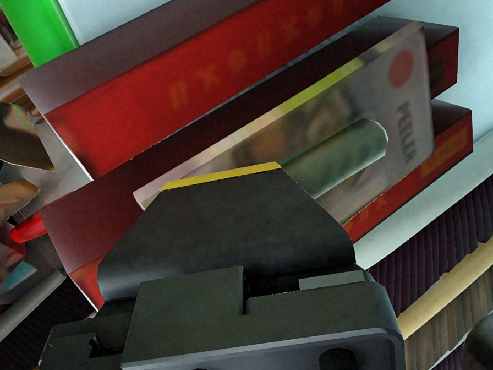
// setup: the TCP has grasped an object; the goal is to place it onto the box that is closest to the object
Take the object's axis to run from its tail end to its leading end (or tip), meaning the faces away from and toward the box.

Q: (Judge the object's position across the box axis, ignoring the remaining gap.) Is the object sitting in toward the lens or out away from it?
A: in
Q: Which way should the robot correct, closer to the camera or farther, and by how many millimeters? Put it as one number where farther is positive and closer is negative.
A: +2.3 mm
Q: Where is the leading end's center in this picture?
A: x=310, y=164
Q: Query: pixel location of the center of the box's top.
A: x=301, y=159
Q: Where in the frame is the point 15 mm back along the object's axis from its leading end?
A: x=334, y=177
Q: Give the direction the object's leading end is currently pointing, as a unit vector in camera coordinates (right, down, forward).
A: [-0.52, -0.38, 0.77]
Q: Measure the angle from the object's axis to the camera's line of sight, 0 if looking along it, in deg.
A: 46°
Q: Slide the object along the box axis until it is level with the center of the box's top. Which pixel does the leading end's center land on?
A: x=298, y=157
